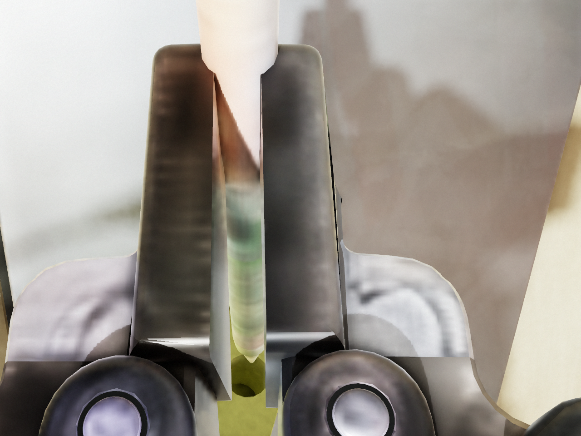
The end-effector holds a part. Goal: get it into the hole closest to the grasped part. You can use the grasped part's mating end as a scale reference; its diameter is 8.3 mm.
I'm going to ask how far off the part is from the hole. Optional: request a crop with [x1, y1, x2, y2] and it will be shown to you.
[160, 286, 310, 436]
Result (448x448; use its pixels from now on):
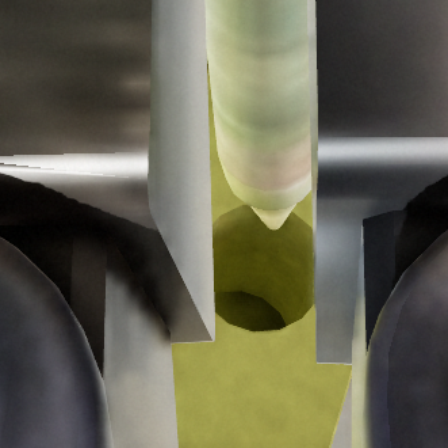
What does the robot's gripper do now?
Tilt the part's tail end 6° to the right and 3° away from the viewer, pivoting on its leading end. Move the part 8.2 mm away from the viewer. Then push it straight in.
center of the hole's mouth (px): [260, 266]
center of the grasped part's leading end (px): [274, 222]
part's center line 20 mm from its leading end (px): [271, 140]
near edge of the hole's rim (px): [240, 329]
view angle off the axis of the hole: 19°
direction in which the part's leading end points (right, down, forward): [-0.04, 0.50, 0.86]
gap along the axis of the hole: 36.5 mm
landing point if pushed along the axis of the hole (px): [235, 341]
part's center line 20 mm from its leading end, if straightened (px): [301, 136]
